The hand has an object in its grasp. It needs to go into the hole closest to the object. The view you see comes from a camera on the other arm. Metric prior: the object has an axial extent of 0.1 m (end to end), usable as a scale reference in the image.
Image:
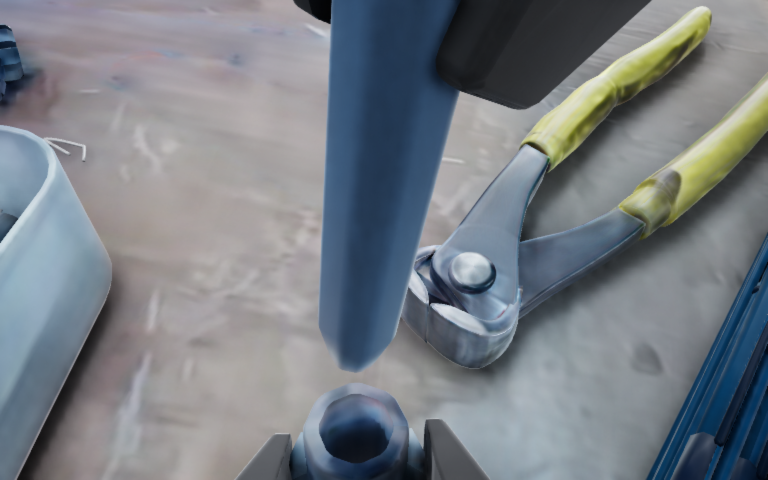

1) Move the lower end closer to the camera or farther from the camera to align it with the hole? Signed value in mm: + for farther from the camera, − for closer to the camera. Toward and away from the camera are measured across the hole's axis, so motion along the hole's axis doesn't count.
-7
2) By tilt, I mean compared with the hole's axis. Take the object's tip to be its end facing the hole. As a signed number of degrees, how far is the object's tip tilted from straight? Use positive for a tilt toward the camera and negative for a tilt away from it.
-5°
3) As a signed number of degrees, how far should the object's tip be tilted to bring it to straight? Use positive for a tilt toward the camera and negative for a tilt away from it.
+5°
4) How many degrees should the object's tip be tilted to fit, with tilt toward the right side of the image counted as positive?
4°
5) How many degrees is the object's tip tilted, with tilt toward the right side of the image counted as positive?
-4°
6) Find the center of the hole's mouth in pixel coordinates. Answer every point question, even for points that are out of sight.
(356, 427)
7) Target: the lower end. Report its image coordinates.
(353, 350)
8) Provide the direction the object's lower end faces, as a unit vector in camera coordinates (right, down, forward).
[-0.10, 0.58, 0.81]
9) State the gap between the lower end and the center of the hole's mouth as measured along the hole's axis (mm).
9
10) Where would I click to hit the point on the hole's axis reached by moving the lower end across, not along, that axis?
(355, 395)
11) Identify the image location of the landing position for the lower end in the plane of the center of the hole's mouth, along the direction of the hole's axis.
(354, 383)
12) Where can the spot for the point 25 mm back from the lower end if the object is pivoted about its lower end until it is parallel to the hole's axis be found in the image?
(351, 228)
